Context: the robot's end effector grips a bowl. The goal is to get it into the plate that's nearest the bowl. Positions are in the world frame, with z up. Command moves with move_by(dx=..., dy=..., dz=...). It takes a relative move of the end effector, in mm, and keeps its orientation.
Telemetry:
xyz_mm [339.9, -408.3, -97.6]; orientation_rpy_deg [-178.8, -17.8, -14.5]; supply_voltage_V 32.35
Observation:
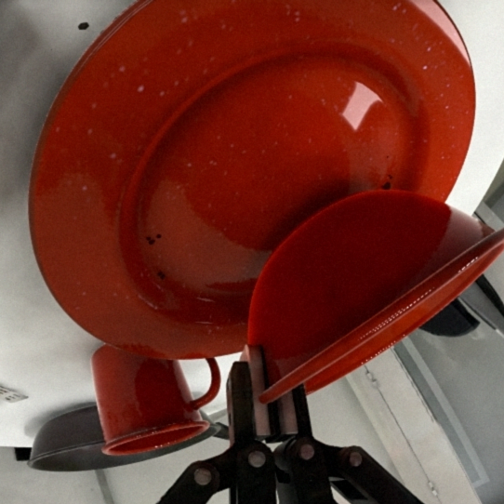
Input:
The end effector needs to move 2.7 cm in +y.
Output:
move_by(dx=0.0, dy=27.0, dz=0.0)

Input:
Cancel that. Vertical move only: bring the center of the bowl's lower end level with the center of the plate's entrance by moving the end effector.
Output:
move_by(dx=0.0, dy=0.0, dz=-3.8)
